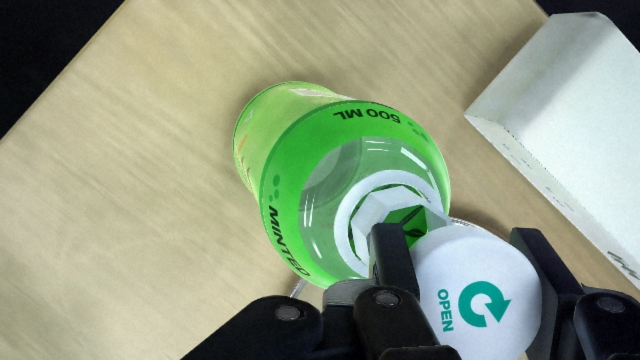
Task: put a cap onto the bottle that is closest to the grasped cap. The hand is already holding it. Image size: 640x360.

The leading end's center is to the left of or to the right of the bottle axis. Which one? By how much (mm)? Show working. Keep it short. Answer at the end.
Leading end at (457,286), bottle at (411,245)
Gap along the axis ≈ 13.6 mm
Pushed straight on, it lands at (437,268)
Its miss has a component of 26.0 px right
Scale that way ≈ 3.69 px/mm
Offset = 26.0 / 3.69 = 7.0 mm
So: Right, 7.0 mm
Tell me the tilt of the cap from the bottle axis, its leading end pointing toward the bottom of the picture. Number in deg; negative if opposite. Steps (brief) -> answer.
Leading end at (457,286)
20 mm back along its center line: (475,303)
If it were straight, that would be at (493,317)
The difference has a component of 13.7 px toward the top of the picture
At about 4.47 px/mm, that's 13.7 / 4.47 = 3.1 mm
Its tail end leans asin(3.1 / 20) = 9° that way, so its leading end points toward the bottom of the picture
So: 9
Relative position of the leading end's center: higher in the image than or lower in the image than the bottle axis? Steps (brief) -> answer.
Leading end at (457,286), bottle at (411,245)
Gap along the axis ≈ 13.6 mm
Pushed straight on, it lands at (437,268)
Its miss has a component of 25.0 px toward the bottom of the picture
Scale that way ≈ 3.72 px/mm
Offset = 25.0 / 3.72 = 6.7 mm
So: Lower
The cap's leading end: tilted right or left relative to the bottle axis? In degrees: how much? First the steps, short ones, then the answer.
Leading end at (457,286)
20 mm back along its center line: (475,303)
If it were straight, that would be at (493,317)
The difference has a component of 17.3 px left
At about 4.43 px/mm, that's 17.3 / 4.43 = 3.9 mm
Its tail end leans asin(3.9 / 20) = 11° that way, so its leading end points right
So: Right, 11°
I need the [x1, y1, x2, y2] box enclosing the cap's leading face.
[395, 224, 519, 347]
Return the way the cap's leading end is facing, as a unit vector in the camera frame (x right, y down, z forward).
[0.01, -0.03, 1.00]
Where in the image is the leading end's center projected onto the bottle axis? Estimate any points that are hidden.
(430,261)
